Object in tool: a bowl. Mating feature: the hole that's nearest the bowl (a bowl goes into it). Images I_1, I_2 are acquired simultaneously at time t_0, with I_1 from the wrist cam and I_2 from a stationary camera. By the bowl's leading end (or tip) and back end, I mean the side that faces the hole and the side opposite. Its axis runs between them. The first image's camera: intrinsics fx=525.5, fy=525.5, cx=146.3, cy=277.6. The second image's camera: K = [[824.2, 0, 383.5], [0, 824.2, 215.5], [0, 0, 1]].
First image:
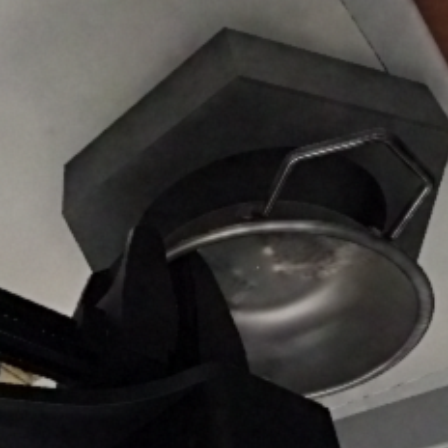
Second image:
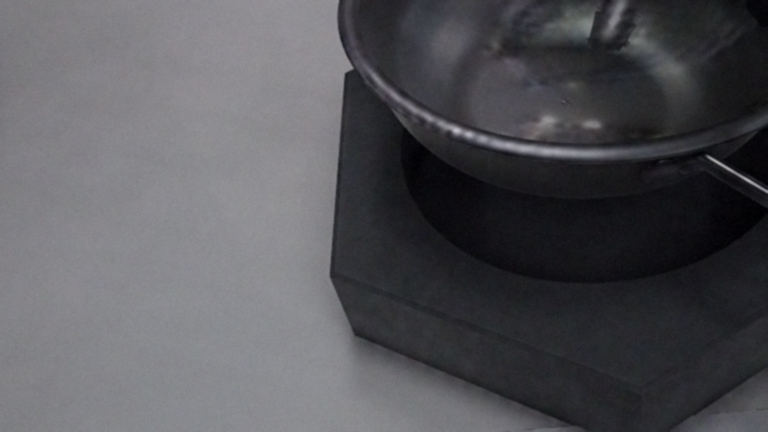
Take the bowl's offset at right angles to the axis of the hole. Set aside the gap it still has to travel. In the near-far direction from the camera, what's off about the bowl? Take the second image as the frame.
It's too far from the camera.

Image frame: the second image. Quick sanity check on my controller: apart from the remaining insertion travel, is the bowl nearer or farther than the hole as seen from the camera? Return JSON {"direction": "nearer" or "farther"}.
{"direction": "farther"}

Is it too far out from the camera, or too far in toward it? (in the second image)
Too far out from the camera, 3 mm.

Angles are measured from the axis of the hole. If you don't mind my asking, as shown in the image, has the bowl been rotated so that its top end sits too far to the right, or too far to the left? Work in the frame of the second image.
Its top end sits 6° too far to the right.

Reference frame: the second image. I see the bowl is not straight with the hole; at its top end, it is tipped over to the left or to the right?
It is tipped to the right.

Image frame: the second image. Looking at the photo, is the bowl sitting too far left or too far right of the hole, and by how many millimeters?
Too far left, 4 mm

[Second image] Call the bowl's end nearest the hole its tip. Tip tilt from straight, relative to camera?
3° toward the camera.

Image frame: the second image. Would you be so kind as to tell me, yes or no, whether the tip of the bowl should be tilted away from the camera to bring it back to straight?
Yes
